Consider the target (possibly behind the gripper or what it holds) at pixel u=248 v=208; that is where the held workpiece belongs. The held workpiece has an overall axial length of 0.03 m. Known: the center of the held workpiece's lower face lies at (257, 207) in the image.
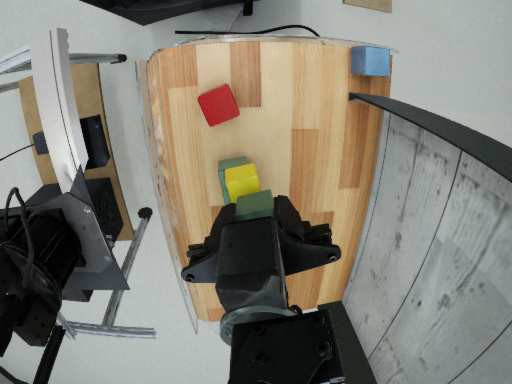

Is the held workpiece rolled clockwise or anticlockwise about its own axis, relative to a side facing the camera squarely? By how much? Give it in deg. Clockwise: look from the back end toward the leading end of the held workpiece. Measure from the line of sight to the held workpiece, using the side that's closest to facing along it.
anticlockwise, 13 degrees

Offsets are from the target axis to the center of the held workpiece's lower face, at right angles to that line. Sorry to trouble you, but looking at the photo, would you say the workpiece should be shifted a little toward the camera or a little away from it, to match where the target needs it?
away

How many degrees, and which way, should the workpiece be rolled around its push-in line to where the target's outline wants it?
3° clockwise.

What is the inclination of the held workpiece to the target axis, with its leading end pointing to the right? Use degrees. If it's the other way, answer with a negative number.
6

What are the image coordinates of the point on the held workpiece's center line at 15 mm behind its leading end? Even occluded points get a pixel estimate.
(258, 216)

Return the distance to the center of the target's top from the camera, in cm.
22.9 cm

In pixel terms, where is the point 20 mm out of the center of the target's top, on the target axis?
(251, 221)

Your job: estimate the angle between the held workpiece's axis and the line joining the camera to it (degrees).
31 degrees

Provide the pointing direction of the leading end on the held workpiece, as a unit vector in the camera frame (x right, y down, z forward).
[-0.01, -0.47, 0.88]

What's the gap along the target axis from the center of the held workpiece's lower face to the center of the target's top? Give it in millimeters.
8.1 mm

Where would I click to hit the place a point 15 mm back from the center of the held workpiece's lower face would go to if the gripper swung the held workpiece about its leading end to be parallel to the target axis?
(260, 216)

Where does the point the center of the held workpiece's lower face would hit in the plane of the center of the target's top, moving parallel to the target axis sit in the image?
(256, 202)
